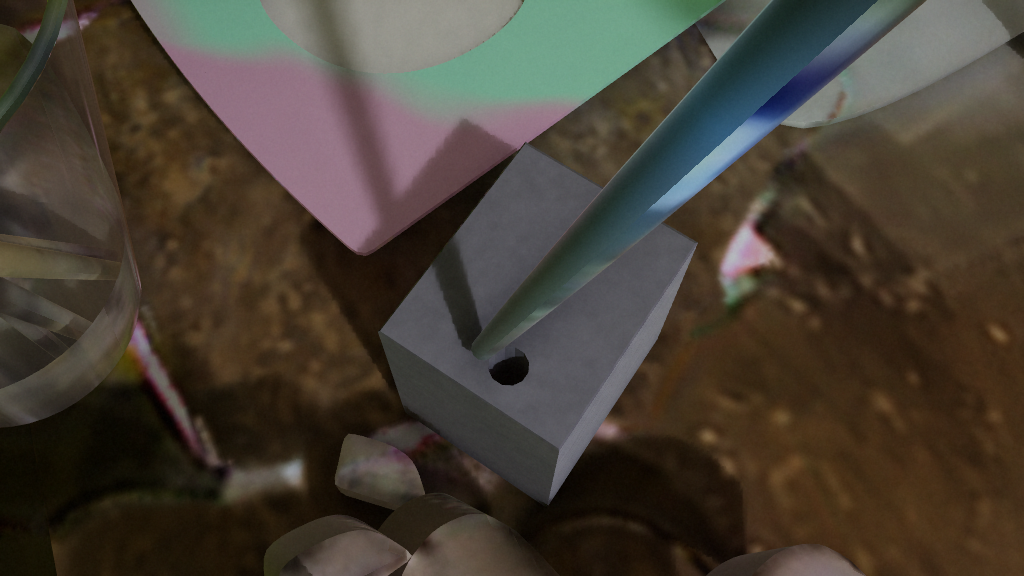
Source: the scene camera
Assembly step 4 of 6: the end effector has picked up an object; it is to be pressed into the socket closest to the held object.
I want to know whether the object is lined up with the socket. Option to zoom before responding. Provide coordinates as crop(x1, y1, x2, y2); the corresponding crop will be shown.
crop(410, 260, 590, 440)
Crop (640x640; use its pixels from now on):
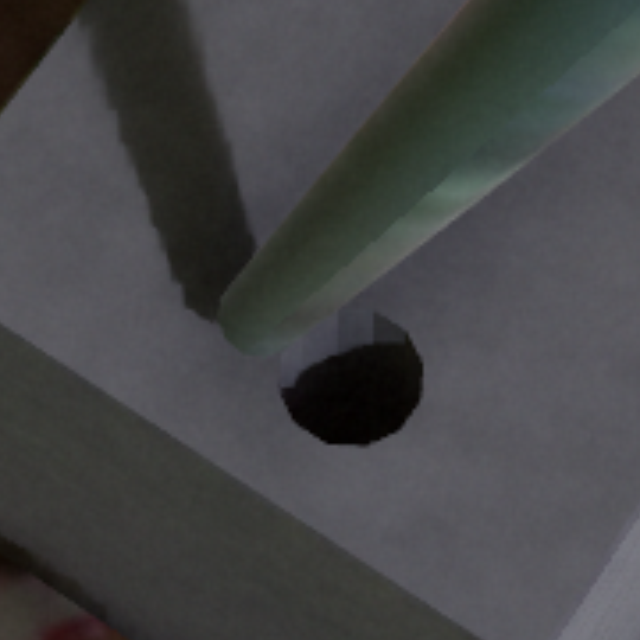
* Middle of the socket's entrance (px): [351, 376]
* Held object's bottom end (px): [258, 316]
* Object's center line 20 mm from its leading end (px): [404, 180]
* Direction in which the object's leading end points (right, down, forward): [-0.29, 0.30, 0.91]
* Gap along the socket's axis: 3.4 mm
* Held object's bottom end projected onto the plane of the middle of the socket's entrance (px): [259, 342]
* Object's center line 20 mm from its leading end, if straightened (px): [247, 134]
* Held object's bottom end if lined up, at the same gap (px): [351, 350]

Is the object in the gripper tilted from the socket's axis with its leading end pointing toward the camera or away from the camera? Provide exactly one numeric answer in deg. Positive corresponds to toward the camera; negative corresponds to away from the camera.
-5

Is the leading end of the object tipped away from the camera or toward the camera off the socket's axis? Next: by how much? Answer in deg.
5 degrees away

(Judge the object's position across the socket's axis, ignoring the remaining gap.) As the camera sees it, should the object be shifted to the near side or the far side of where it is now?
the near side

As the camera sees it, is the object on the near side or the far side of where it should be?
the far side
